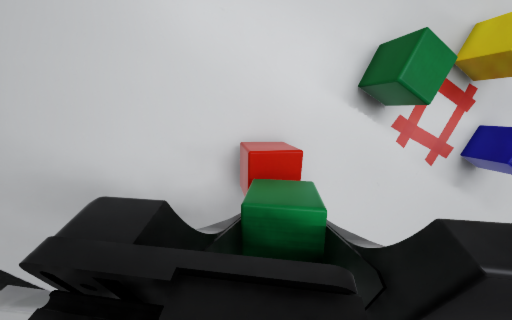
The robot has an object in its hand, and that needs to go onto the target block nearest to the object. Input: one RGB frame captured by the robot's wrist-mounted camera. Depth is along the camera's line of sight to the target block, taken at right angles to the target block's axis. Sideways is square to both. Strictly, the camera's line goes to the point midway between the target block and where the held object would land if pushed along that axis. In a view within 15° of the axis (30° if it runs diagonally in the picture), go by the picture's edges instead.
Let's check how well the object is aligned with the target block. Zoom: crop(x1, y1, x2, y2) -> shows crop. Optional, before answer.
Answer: crop(200, 140, 370, 310)
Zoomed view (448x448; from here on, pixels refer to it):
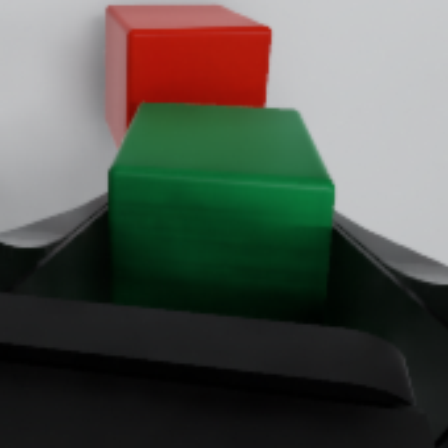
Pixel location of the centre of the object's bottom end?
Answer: (215, 176)
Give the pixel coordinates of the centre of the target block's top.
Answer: (200, 102)
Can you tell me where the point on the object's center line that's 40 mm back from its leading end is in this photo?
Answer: (215, 250)
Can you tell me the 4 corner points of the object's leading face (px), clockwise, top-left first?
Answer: (140, 99), (299, 107), (288, 250), (139, 238)
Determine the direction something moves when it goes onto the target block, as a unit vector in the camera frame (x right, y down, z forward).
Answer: [-0.22, -0.25, 0.94]
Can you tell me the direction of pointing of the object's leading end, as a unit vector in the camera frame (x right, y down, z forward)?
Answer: [0.13, -0.21, 0.97]
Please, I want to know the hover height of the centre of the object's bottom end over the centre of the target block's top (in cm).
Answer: 1.15 cm
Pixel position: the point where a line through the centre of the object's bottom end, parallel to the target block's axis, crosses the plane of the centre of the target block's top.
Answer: (203, 160)
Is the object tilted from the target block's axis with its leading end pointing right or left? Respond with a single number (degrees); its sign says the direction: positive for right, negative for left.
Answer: +14.5
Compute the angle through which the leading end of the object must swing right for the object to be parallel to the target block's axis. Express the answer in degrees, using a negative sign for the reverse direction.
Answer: -14.5
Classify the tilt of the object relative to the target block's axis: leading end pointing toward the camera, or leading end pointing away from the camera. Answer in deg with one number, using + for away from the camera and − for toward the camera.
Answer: +14.7
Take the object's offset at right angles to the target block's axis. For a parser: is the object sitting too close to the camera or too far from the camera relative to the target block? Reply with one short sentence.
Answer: It is too far from the camera.
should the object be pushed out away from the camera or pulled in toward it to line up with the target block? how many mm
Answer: pulled in toward the camera, 18.3 mm
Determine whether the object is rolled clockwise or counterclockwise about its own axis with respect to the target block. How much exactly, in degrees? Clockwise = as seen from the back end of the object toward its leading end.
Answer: Counterclockwise, 0.9°
